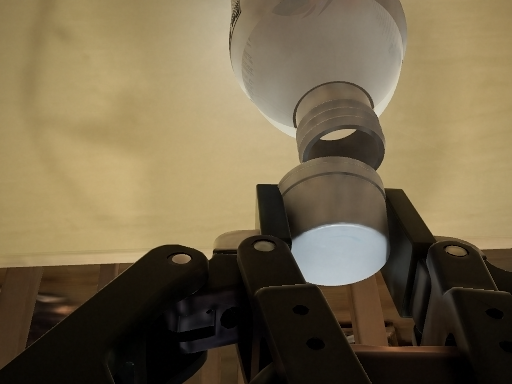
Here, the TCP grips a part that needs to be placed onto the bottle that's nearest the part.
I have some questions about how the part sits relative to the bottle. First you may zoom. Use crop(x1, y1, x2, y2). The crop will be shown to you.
crop(210, 70, 440, 300)
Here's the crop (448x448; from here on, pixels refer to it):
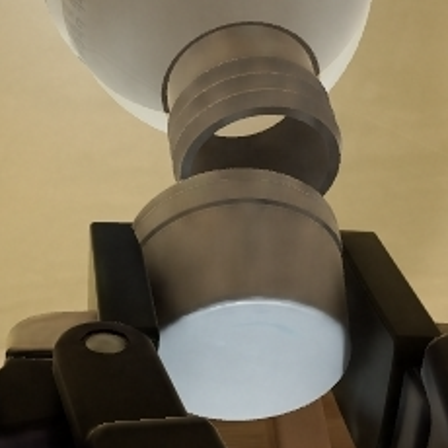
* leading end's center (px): [231, 243]
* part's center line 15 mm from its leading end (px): [241, 319]
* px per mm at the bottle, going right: 6.5
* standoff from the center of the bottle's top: 8 mm
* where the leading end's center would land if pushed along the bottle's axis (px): [224, 206]
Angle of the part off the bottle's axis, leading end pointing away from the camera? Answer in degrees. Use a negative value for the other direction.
-1
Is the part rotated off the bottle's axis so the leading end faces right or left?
right
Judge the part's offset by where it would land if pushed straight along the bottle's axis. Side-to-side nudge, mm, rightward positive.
7 mm
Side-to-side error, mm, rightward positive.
-7 mm
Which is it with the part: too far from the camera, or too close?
Too far from the camera, 6 mm.
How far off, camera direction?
6 mm too far from the camera.
